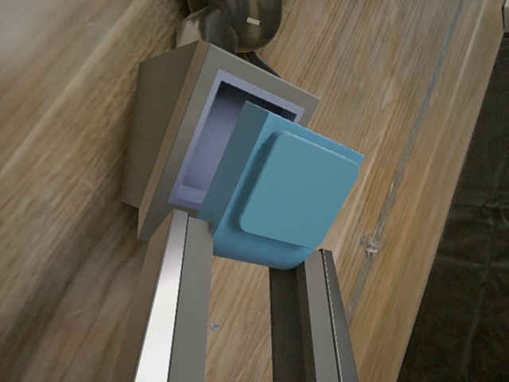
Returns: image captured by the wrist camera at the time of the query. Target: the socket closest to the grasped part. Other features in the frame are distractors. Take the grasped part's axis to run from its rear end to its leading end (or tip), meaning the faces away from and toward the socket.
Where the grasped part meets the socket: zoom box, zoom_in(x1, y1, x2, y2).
zoom_in(120, 40, 410, 330)
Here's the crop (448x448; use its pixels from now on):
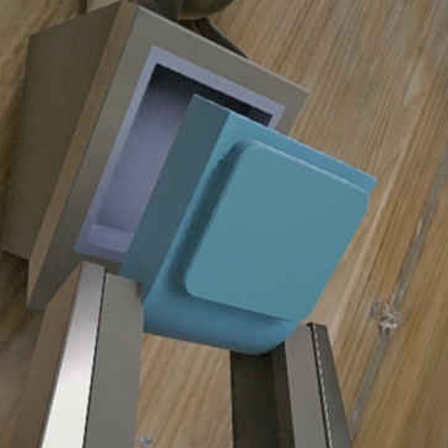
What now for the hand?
Swing the grasped part's rear end 2.2° left and 3.8° down in the image, pivoting on its leading end. Then guide it straight in.
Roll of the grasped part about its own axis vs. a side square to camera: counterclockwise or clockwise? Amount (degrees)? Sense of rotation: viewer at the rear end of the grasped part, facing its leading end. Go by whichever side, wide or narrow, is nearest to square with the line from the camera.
Counterclockwise, 27.9°
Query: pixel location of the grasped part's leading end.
(213, 231)
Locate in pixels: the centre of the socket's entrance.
(178, 179)
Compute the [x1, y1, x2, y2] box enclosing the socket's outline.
[84, 62, 273, 271]
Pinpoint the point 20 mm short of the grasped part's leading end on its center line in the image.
(250, 275)
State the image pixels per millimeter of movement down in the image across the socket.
3.5
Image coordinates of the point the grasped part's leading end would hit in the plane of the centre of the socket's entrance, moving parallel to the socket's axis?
(179, 178)
